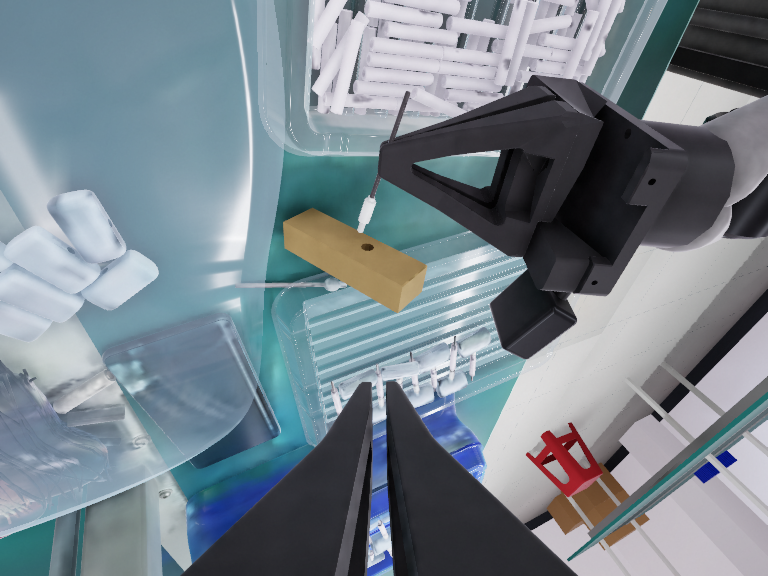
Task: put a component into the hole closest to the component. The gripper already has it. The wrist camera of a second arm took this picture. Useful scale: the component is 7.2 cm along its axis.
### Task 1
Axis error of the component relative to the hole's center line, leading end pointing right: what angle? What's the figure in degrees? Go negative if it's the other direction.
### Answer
-12

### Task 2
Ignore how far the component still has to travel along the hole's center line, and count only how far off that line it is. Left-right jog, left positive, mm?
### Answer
-4.7 mm

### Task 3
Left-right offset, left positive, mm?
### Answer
4.7 mm

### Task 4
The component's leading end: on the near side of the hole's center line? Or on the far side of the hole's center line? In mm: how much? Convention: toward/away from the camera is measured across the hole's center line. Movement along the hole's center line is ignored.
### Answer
far side, 3.6 mm

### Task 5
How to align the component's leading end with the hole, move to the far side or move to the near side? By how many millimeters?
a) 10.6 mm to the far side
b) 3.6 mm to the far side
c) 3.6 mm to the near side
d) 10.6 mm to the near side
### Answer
c

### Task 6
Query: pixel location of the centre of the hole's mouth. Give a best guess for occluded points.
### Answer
[367, 247]

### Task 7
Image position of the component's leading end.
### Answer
[359, 231]

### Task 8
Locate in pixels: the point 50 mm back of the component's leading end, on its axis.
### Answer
[391, 140]

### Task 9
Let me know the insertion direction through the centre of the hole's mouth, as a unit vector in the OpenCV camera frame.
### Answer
[-0.11, 0.76, 0.64]

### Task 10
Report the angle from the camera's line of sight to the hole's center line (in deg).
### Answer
56 degrees

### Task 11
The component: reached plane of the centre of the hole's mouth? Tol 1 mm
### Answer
no

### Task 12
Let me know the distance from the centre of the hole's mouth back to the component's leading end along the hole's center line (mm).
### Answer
6.9 mm

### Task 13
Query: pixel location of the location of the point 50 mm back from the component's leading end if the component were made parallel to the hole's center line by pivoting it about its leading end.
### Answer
[367, 135]

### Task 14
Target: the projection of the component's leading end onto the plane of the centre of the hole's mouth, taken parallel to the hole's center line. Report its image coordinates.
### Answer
[359, 242]
